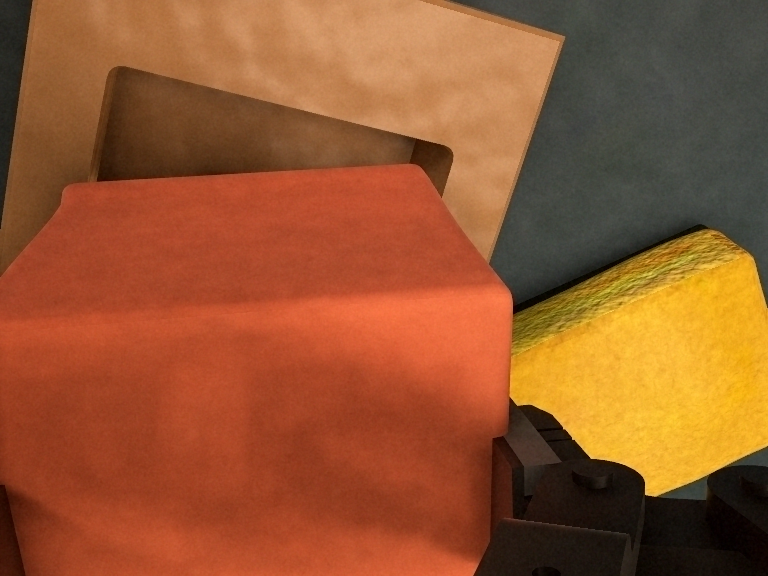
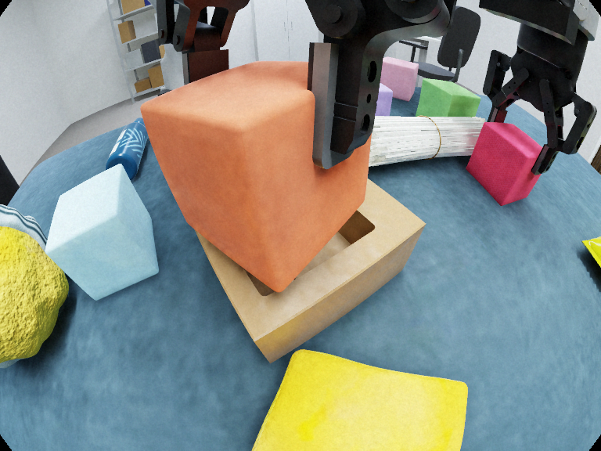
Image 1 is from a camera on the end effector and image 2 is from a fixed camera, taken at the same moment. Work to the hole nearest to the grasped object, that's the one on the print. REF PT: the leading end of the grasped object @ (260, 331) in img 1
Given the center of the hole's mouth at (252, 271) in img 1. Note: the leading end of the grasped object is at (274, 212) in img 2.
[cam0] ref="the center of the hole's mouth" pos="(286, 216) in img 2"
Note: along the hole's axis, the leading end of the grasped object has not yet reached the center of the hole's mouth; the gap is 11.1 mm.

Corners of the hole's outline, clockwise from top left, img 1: (106, 61), (458, 148), (368, 437), (50, 391)
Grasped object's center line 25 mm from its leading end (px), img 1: (261, 387)
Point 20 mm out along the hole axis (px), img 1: (257, 307)
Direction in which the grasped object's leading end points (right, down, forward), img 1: [-0.13, -0.37, 0.92]
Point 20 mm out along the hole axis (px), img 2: (284, 190)
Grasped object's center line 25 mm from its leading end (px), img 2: (267, 173)
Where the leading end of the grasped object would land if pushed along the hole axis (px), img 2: (276, 226)
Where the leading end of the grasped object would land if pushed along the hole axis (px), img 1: (257, 310)
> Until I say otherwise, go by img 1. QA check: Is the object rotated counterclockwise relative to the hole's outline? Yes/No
Yes
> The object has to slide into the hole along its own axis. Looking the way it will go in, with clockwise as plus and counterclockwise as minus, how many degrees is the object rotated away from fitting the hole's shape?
-17°
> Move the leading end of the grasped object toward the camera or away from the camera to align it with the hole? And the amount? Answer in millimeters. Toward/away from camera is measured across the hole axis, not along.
9 mm toward
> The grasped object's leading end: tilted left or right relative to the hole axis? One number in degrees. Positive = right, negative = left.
3
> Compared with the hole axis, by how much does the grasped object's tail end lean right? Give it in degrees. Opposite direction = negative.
-3
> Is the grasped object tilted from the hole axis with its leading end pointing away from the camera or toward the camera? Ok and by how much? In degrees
1° away
